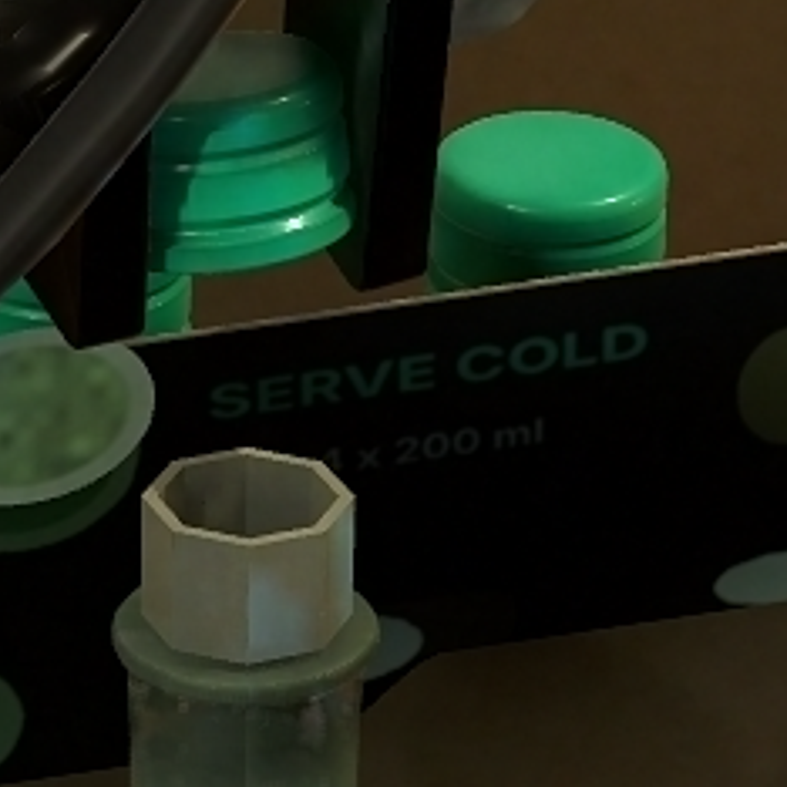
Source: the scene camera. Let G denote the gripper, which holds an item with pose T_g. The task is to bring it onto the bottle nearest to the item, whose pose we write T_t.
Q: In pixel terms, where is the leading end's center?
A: [223, 230]
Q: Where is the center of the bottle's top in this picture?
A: [248, 496]
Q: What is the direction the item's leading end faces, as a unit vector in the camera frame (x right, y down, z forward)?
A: [0.07, 0.94, 0.35]
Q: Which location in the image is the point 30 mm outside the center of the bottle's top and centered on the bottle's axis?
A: [253, 221]
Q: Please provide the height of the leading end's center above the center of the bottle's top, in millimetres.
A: 27.3
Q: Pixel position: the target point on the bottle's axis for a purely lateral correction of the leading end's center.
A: [252, 246]
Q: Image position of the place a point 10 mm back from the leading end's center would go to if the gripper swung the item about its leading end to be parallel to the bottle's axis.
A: [224, 137]
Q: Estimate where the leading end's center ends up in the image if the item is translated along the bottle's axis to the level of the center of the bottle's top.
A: [219, 479]
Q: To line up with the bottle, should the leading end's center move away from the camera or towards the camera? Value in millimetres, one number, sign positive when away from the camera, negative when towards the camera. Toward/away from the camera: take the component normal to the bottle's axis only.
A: -3.5
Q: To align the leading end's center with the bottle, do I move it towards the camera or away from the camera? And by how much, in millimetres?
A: 3.5 mm towards
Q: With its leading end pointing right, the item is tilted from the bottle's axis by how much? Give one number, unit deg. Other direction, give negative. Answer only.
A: +6.2
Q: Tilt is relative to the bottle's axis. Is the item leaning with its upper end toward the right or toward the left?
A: Its upper end is leaning toward the left.
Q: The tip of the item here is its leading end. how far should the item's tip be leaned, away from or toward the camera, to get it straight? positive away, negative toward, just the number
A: +6.5°
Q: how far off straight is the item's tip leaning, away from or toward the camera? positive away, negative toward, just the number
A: -6.5°
